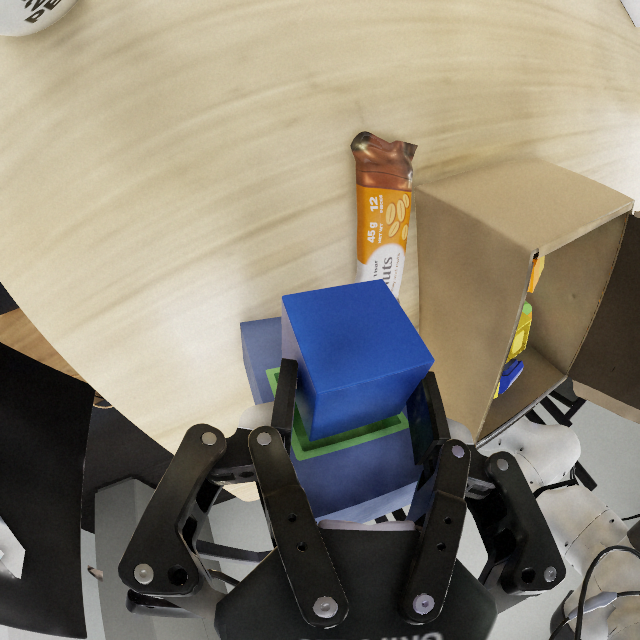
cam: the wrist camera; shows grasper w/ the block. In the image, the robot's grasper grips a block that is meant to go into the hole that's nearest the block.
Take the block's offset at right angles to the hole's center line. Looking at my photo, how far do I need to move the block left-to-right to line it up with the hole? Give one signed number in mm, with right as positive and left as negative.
-1.5 mm
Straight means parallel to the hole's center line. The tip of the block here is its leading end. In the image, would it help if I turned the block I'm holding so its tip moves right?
Yes
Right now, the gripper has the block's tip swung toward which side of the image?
Left
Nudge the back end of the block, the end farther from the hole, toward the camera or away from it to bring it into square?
Away from it
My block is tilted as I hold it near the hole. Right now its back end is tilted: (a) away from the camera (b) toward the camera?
b
